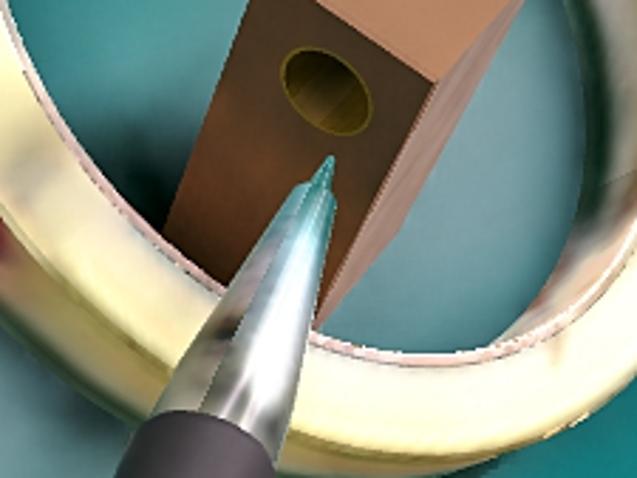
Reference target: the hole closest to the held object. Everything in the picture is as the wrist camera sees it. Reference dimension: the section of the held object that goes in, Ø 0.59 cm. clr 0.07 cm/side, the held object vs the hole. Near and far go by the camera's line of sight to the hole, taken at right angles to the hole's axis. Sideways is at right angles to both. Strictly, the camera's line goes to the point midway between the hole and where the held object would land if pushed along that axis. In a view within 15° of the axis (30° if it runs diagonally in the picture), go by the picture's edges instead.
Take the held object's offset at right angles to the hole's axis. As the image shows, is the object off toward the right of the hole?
Yes
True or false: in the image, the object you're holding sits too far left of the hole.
False
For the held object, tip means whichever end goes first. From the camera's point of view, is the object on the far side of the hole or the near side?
The near side
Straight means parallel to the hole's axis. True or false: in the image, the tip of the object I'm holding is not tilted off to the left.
False
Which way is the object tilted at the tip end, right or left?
Left
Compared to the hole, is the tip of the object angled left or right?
Left.
